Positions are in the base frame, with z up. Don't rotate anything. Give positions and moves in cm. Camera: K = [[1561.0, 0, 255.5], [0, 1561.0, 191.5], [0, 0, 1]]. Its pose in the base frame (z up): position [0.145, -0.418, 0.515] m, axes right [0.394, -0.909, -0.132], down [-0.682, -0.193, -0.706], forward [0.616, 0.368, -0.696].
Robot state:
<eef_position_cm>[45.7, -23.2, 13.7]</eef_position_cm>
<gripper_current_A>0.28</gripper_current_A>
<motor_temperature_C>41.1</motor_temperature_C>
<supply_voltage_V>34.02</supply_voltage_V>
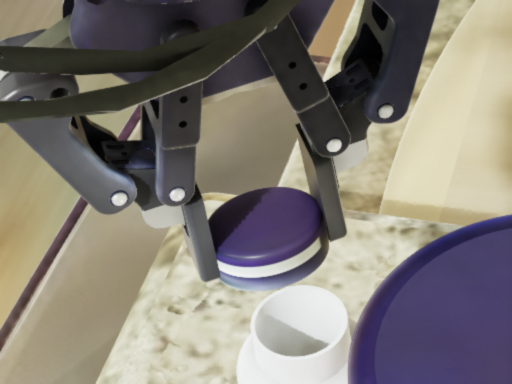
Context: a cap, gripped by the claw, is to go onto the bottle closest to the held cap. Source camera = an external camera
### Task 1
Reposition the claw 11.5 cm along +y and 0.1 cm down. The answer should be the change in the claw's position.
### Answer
[0.0, 11.5, -0.1]

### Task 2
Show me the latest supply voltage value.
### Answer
34.02 V
